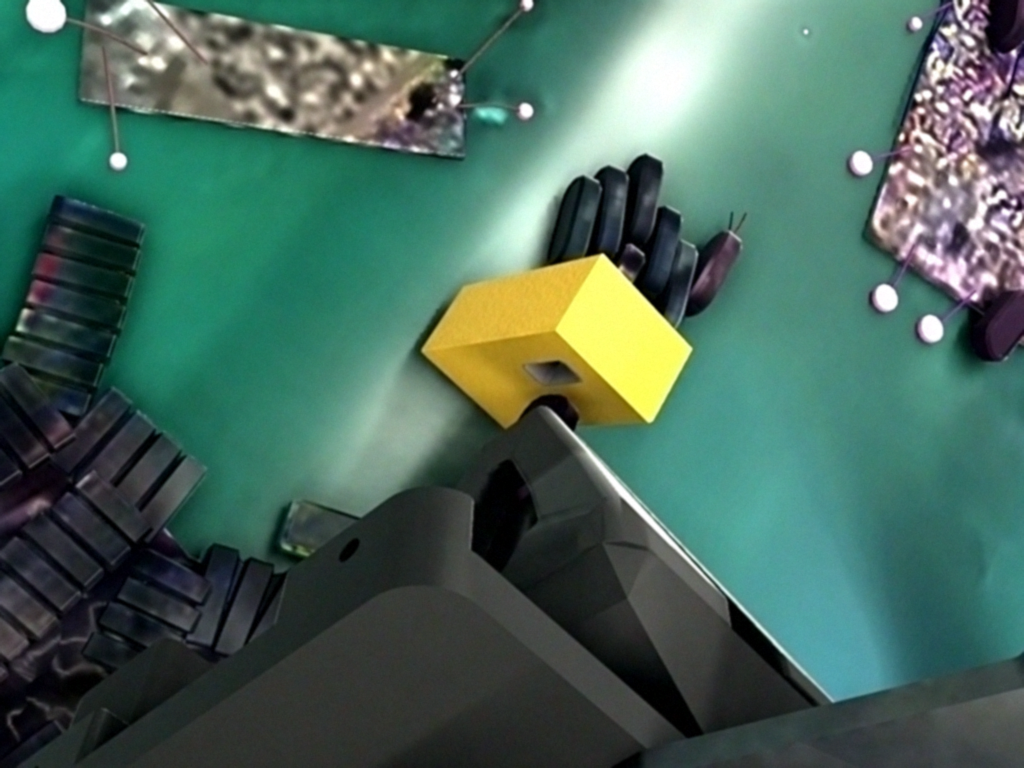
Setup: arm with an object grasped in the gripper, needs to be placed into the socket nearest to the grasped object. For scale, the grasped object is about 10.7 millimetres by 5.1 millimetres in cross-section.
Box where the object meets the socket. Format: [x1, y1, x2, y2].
[500, 330, 620, 450]
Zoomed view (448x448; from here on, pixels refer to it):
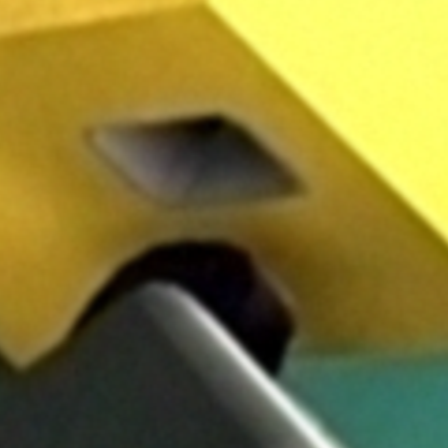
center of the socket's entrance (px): (194, 161)
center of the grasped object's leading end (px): (234, 261)
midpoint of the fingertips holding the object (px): (117, 418)
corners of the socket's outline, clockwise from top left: (82, 132), (229, 113), (310, 192), (160, 207)
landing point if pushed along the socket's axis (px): (245, 243)
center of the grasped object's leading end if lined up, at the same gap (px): (183, 180)
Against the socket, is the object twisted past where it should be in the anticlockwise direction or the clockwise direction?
clockwise
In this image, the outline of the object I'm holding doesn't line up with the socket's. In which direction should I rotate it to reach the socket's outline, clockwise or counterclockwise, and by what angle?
Counterclockwise, 6.6°.
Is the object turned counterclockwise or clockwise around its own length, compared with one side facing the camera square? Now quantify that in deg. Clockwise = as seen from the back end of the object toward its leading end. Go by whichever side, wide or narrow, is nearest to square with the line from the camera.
clockwise, 35.5 deg
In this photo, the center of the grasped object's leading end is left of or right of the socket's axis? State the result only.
right
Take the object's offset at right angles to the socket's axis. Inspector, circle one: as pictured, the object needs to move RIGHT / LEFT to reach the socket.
Left
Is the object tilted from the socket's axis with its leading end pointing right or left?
right
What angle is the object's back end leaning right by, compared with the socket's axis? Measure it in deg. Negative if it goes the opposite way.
-2.7
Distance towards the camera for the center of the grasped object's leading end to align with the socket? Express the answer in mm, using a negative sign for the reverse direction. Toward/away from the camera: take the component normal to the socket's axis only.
5
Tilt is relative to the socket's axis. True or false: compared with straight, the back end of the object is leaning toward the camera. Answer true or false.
false
